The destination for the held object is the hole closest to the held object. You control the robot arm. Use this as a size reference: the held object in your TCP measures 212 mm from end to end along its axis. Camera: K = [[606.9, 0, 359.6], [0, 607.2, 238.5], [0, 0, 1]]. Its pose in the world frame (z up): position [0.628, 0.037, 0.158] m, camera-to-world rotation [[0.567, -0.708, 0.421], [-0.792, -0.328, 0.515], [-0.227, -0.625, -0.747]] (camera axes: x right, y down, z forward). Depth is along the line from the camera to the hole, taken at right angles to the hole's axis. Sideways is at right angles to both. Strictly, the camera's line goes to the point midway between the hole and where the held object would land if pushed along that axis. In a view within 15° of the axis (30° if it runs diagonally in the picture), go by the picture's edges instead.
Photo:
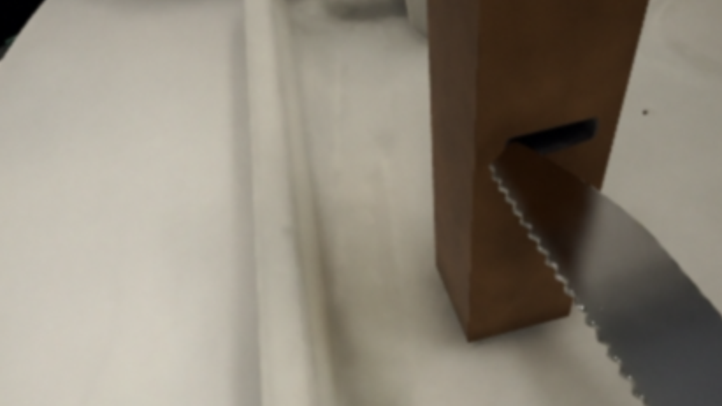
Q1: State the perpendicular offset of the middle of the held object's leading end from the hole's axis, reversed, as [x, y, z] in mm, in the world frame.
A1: [7.5, -6.5, -6.5]
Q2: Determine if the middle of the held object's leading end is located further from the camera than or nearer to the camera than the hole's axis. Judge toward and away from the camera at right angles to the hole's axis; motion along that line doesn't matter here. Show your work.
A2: Leading end at (509, 145), hole at (551, 140)
Gap along the axis ≈ 4.2 mm
Pushed straight in, it lands at (500, 131)
Its miss has a component of 35.7 px nearer to the camera
Scale that way ≈ 3.63 px/mm
Offset = 35.7 / 3.63 = 9.8 mm
Answer: Nearer
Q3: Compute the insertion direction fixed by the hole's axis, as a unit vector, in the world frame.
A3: [0.66, 0.76, 0.00]
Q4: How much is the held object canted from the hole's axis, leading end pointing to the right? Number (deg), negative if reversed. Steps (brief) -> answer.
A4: Leading end at (509, 145)
50 mm back along its center line: (684, 383)
If it were straight, that would be at (663, 386)
The difference has a component of 18.1 px to the right
At about 8.23 px/mm, that's 18.1 / 8.23 = 2.2 mm
Its rear end leans asin(2.2 / 50) = 3° that way, so its leading end points to the left
Answer: -3
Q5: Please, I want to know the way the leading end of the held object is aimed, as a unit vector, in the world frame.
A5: [0.61, 0.79, 0.04]
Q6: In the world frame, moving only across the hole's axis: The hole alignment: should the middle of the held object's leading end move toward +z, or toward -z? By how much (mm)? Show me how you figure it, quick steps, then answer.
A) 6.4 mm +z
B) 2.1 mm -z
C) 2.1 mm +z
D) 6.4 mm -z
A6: Move to the right ≈ 6.7 mm, along [0.70, -0.60, 0.39]
Move further from the camera ≈ 9.8 mm, along [0.29, -0.25, -0.92]
z: 6.7 × 0.39 + 9.8 × -0.92 = -6.4 mm
Answer: D
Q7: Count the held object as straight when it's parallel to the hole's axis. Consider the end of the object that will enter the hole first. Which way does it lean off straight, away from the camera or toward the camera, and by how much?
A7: Toward the camera, 3°
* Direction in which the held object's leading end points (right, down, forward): [-0.30, -0.71, 0.64]
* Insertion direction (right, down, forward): [-0.23, -0.71, 0.66]
